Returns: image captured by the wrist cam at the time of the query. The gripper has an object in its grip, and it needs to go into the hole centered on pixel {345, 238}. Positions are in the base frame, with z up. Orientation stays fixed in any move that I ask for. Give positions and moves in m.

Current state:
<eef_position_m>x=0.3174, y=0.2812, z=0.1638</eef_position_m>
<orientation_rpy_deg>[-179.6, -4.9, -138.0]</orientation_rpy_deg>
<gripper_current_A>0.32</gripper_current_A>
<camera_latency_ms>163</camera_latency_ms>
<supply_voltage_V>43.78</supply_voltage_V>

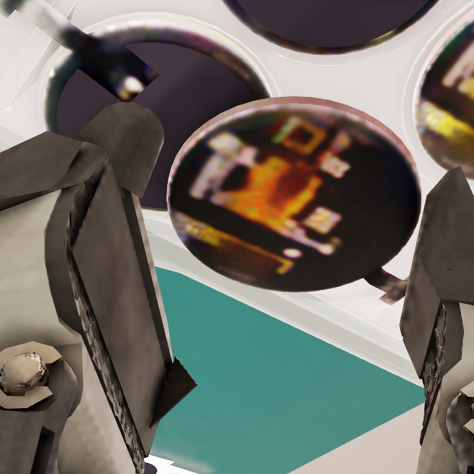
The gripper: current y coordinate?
0.2812
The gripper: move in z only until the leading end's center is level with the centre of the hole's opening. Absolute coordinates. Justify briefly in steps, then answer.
Now at x=0.3174, y=0.2812, z=0.1638
Move by x=0.0000, y=0.0000, z=-0.0224
x: 0.3174 + 0.0000 = 0.3174
y: 0.2812 + 0.0000 = 0.2812
z: 0.1638 - 0.0224 = 0.1414
Answer: x=0.3174, y=0.2812, z=0.1414
